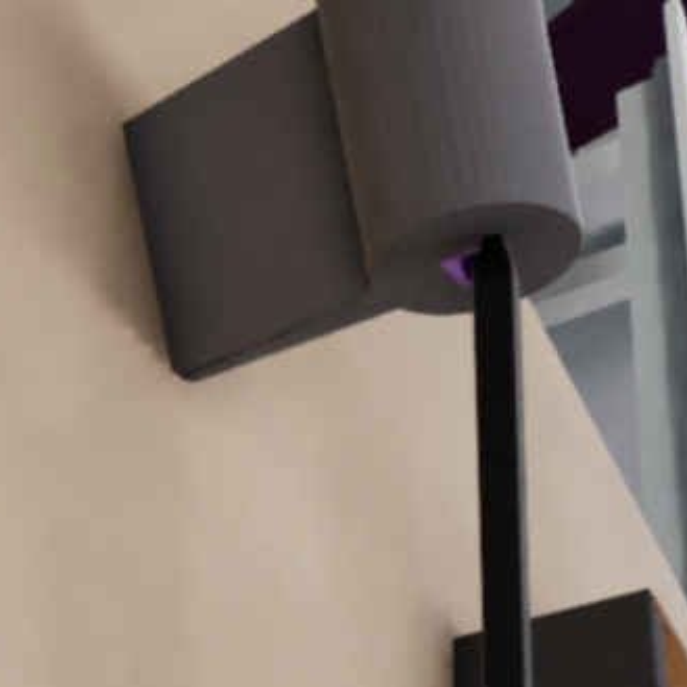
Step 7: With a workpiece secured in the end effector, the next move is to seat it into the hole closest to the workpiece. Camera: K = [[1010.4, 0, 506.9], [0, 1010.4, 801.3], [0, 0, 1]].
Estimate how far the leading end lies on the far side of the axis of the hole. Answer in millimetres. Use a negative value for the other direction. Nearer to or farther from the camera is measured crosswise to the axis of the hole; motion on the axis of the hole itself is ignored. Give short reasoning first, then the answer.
Leading end at [495, 238], hole at [477, 264]
Gap along the axis ≈ 0.6 mm
Pushed straight in, it lands at [494, 234]
Its miss has a component of 25.3 px towards the camera
Scale that way ≈ 3.25 px/mm
Offset = 25.3 / 3.25 = 7.8 mm
Final answer: -7.8
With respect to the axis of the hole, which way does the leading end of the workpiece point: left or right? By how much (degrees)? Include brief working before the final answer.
Leading end at [495, 238]
50 mm back along its center line: [505, 574]
If it were straight, that would be at [558, 574]
The difference has a component of 52.2 px left
At about 6.77 px/mm, that's 52.2 / 6.77 = 7.7 mm
Its back end leans asin(7.7 / 50) = 9° that way, so its leading end points right
Final answer: right, 9 degrees
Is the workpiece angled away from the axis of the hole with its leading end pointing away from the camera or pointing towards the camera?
away
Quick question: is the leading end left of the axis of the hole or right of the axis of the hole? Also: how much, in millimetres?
right, 3.3 mm
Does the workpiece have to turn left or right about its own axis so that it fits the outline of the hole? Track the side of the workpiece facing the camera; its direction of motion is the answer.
left
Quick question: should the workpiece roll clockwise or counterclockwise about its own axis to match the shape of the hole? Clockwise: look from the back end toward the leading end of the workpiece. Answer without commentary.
counterclockwise
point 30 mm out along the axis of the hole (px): [514, 456]
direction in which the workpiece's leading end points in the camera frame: [-0.03, -1.00, 0.03]
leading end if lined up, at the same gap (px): [478, 268]
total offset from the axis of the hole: 8.4 mm
